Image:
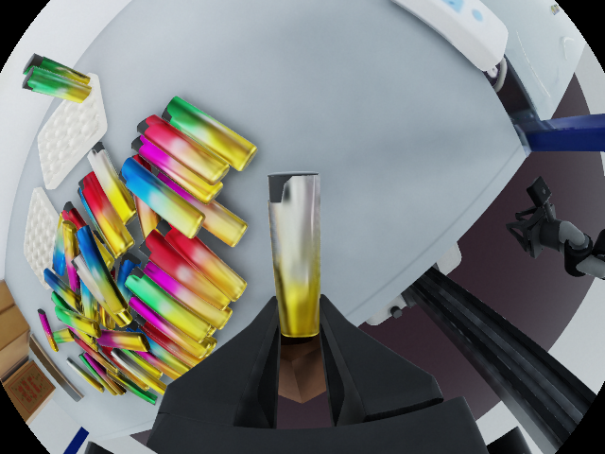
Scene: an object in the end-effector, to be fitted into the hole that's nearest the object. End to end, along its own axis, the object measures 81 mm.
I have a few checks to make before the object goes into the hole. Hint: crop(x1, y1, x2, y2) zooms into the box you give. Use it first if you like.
crop(210, 210, 400, 400)
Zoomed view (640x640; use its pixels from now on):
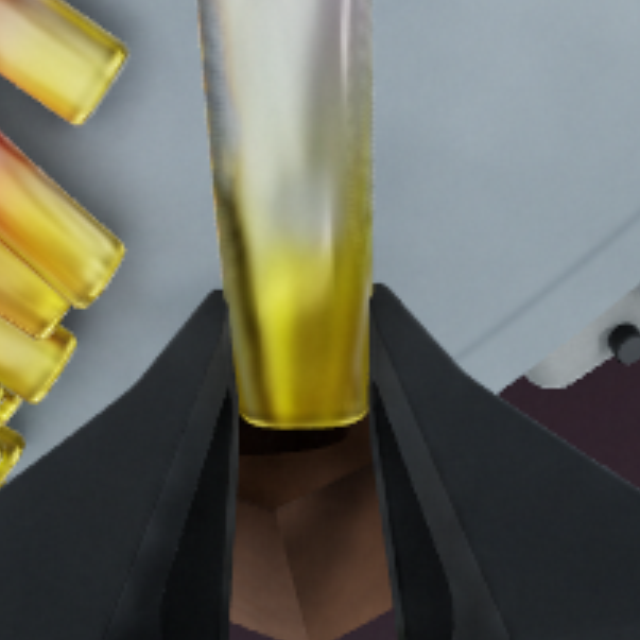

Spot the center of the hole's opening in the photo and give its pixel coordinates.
(279, 429)

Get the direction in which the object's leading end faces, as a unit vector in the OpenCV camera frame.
[0.03, 0.95, 0.32]

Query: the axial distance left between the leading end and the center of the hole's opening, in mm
3 mm

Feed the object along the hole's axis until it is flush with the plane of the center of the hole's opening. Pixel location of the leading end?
(307, 425)

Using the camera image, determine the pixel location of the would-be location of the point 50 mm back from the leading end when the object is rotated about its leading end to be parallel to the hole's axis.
(251, 108)

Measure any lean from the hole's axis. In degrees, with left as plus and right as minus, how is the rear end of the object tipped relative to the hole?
-5°

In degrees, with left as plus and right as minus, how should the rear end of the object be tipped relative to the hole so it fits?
+5°

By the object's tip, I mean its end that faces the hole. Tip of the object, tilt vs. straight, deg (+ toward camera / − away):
-8°

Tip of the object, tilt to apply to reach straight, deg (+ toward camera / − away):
8°
